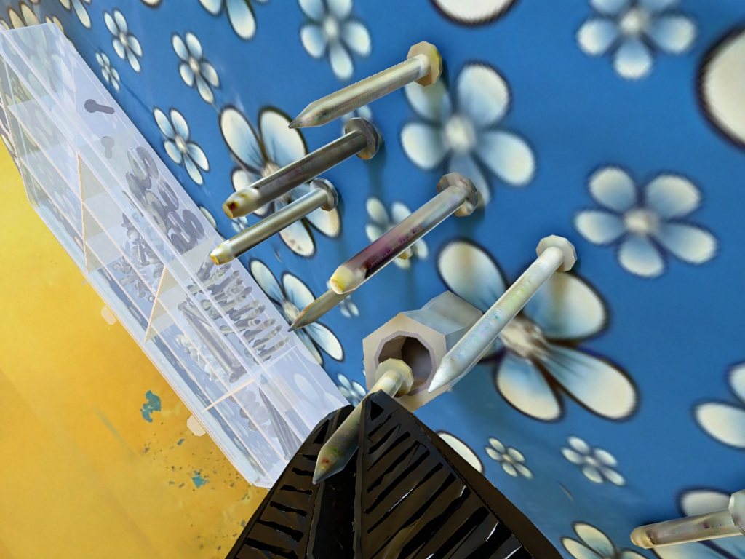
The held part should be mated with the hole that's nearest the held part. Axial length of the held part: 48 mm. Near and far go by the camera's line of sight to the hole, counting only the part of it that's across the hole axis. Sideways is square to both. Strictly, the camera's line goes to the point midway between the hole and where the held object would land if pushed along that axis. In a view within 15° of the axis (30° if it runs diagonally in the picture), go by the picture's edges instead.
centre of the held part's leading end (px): [396, 375]
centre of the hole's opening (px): [404, 363]
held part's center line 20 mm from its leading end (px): [371, 406]
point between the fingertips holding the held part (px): [368, 406]
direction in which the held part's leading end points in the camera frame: [0.29, -0.13, 0.95]
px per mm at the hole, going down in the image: 4.3
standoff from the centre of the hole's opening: 1.3 mm
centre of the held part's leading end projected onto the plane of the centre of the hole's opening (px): [397, 374]
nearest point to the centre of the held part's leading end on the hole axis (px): [403, 363]
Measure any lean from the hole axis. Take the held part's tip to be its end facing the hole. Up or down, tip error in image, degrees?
Up 10°
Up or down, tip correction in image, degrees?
Down 10°
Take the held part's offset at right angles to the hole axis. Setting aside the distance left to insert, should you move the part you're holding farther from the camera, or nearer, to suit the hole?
Nearer
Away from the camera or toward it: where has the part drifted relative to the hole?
Away from it
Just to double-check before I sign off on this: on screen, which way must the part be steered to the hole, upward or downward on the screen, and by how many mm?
Upward, 1.6 mm
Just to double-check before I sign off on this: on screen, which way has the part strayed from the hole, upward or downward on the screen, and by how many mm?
Downward, 1.6 mm
